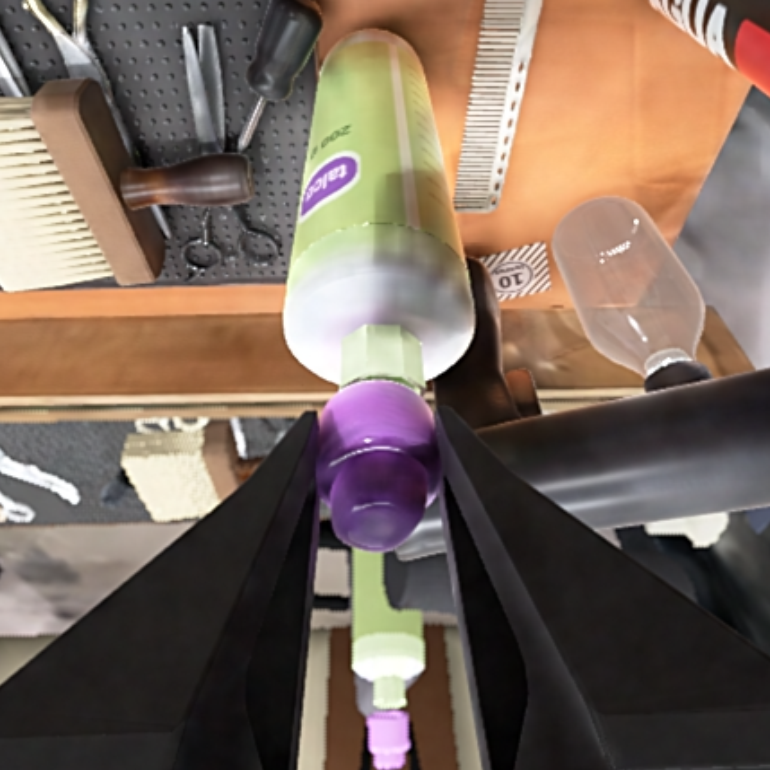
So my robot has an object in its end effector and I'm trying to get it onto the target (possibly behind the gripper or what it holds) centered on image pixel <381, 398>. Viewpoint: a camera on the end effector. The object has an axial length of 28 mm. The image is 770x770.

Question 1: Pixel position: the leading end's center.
[376, 424]
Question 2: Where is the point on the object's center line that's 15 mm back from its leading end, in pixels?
[378, 472]
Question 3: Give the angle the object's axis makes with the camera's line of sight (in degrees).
42°
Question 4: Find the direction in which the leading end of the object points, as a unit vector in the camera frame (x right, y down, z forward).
[-0.03, -0.45, 0.89]
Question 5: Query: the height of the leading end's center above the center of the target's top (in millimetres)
6 mm
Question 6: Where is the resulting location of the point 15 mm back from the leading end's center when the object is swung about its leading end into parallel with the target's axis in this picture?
[377, 485]
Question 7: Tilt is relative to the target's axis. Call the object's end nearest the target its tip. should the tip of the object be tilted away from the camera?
no
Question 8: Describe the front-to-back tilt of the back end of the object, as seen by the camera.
Leaning toward the camera
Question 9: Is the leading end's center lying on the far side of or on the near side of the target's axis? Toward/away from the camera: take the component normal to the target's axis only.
Far side
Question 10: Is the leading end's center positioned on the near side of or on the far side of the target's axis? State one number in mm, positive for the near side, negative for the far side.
-2
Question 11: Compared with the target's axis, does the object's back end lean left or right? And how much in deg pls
Right, 1°
